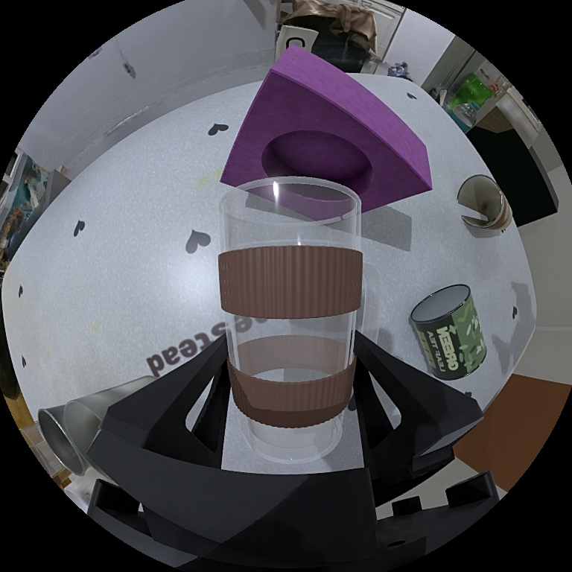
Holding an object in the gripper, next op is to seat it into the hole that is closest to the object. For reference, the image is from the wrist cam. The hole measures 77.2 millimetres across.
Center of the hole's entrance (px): (316, 172)
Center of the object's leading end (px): (289, 206)
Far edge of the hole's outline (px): (308, 199)
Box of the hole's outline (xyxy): [261, 130, 373, 202]
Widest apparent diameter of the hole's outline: 114 px
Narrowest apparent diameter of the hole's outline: 69 px
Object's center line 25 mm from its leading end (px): (290, 254)
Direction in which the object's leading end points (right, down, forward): [-0.02, -1.00, -0.05]
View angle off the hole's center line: 52°
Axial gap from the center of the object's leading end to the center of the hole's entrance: 43 mm
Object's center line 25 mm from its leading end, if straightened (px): (277, 252)
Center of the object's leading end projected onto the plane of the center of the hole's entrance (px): (305, 149)
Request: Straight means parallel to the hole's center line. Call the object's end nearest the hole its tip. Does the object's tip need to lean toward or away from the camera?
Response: It needs to lean away from the camera.
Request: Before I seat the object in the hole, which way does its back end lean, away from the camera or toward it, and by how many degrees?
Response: Away from the camera, by 9 degrees.
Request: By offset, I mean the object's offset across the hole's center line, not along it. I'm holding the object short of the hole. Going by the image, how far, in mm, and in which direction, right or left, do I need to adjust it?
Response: 11 mm, right
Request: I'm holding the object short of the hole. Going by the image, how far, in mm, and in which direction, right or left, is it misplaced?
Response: 11 mm, left
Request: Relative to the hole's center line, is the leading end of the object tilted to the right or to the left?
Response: Left
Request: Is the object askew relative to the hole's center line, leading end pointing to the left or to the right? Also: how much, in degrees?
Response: 14° left
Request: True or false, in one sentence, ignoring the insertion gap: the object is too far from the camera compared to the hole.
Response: False, it is not too far from the camera.
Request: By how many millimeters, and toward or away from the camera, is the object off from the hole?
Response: 21 mm toward the camera.
